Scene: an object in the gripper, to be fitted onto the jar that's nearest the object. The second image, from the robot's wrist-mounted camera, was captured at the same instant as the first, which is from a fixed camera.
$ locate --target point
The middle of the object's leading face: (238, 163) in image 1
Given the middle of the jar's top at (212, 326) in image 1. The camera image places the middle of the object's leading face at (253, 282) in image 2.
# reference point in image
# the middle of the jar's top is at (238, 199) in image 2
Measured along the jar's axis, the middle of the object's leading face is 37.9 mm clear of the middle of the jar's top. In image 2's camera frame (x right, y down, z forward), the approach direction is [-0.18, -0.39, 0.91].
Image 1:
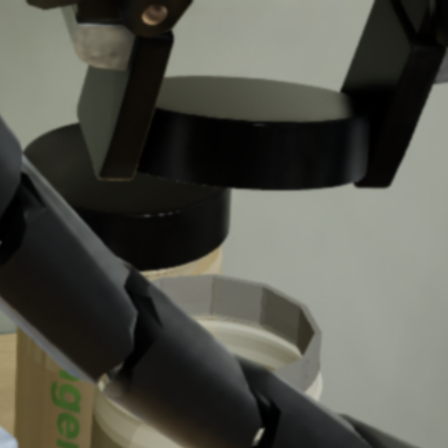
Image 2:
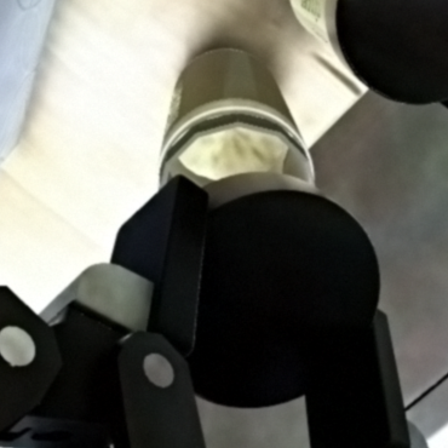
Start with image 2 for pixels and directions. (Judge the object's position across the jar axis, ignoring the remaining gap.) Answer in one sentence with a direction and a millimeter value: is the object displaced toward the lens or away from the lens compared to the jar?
It is displaced 2.9 mm away from the lens.
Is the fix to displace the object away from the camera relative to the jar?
No
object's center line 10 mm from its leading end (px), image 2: (268, 302)
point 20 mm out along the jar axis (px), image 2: (242, 233)
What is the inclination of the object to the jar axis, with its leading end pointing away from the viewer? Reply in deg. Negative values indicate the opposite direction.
5
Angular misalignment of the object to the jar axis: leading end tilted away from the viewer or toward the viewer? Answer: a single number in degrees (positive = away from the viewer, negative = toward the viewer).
5
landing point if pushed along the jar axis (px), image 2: (241, 208)
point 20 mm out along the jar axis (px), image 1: (218, 240)
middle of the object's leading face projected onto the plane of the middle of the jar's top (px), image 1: (226, 328)
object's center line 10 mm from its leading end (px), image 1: (242, 113)
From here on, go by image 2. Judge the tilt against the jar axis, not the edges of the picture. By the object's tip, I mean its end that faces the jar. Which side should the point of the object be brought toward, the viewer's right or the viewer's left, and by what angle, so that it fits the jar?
The viewer's right, 14°
